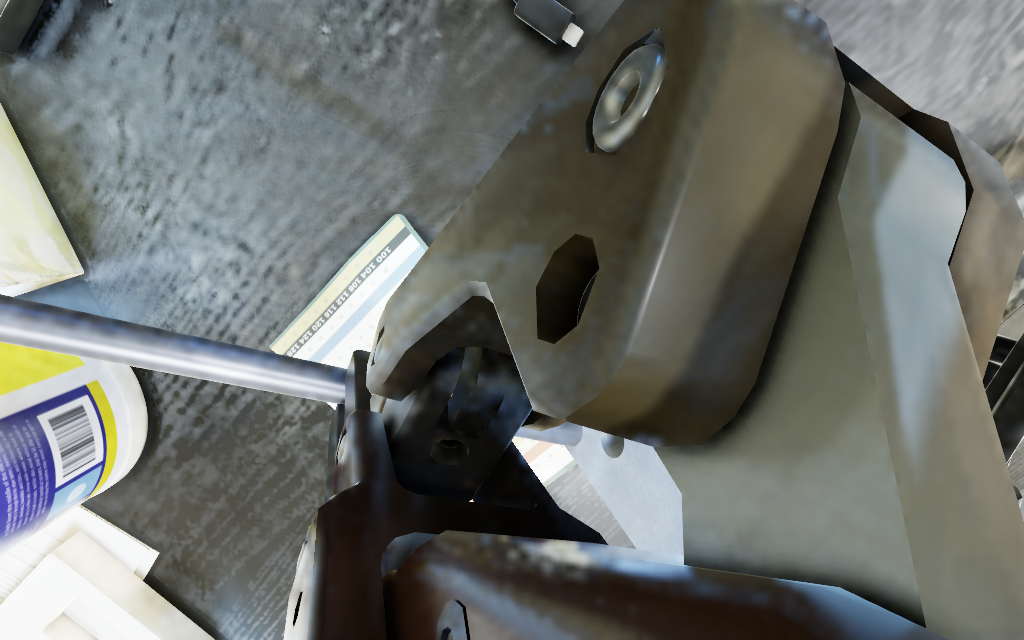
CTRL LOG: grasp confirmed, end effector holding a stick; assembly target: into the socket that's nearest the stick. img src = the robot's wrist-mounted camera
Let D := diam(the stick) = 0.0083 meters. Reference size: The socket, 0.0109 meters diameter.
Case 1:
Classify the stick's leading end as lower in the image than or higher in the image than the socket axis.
Higher
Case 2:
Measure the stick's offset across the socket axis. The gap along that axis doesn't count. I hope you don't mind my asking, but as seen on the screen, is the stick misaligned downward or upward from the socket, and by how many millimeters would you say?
Upward, 2.8 mm
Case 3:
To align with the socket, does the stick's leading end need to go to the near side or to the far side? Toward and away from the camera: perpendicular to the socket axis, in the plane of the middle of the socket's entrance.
Far side
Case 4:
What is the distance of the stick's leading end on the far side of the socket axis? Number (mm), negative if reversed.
-2.2
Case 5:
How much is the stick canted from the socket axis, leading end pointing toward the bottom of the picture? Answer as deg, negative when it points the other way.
+12
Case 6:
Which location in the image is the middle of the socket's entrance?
[612, 439]
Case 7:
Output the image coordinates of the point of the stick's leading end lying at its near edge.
[584, 432]
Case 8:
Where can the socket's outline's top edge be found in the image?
[610, 421]
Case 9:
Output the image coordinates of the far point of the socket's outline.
[601, 440]
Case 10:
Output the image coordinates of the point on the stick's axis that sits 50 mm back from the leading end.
[410, 399]
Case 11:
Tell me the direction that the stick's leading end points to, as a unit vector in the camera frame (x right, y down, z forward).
[0.87, 0.26, 0.42]
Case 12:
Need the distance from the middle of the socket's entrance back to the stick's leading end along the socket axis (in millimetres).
14.7 mm
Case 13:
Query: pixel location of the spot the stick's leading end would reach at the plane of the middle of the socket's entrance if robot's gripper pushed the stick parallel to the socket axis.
[615, 430]
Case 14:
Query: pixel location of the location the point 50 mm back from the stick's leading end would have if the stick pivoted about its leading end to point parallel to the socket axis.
[406, 443]
